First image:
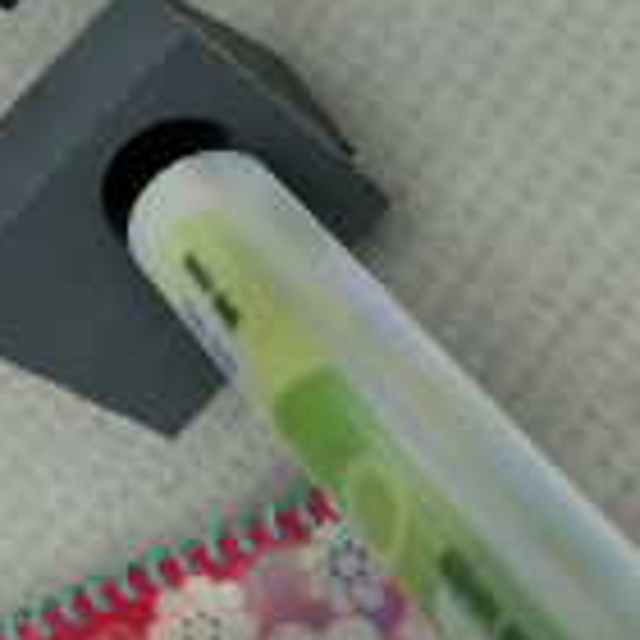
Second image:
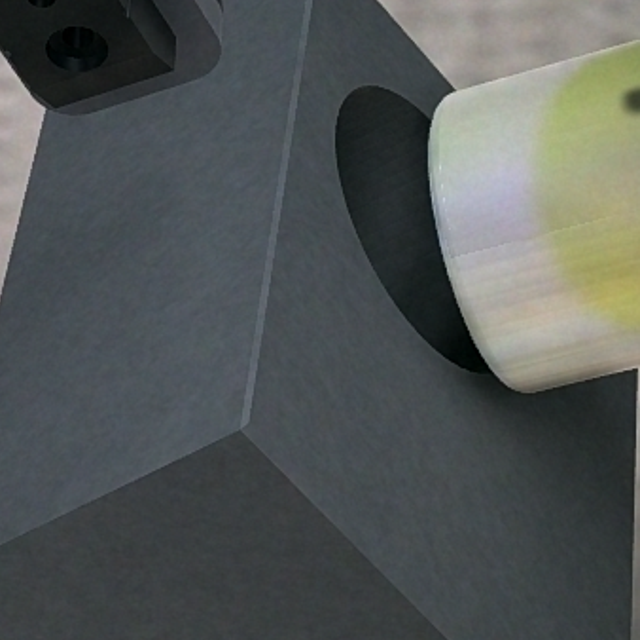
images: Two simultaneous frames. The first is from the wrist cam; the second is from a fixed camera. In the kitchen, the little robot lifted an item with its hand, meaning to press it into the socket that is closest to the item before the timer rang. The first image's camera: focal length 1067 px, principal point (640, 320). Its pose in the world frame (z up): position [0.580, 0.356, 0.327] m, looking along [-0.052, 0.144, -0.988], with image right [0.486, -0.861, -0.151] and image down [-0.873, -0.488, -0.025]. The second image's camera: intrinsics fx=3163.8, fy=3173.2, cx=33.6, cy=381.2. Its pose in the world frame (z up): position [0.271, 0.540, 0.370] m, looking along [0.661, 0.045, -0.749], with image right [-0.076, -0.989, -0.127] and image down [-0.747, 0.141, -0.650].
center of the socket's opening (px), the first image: (187, 192)
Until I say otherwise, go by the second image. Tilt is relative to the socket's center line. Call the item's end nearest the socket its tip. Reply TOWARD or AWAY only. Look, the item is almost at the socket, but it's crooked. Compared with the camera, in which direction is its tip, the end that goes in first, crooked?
TOWARD
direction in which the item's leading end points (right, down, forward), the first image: [-0.67, -0.59, 0.46]
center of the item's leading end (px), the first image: (202, 214)
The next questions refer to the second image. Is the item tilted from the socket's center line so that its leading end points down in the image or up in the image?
up
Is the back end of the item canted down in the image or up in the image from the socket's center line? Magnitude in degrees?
down, 11°
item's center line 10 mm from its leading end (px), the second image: (556, 225)
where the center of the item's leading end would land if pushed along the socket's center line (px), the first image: (197, 207)
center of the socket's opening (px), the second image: (429, 228)
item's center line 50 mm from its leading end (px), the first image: (308, 333)
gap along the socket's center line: 4 mm
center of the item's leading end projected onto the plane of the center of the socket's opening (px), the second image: (450, 260)
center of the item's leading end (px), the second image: (479, 245)
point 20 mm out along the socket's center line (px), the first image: (211, 227)
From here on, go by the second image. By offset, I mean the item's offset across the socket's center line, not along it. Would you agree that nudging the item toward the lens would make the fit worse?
No
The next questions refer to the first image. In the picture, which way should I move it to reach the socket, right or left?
left
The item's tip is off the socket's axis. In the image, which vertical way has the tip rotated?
Up
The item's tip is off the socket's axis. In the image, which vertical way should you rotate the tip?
Down
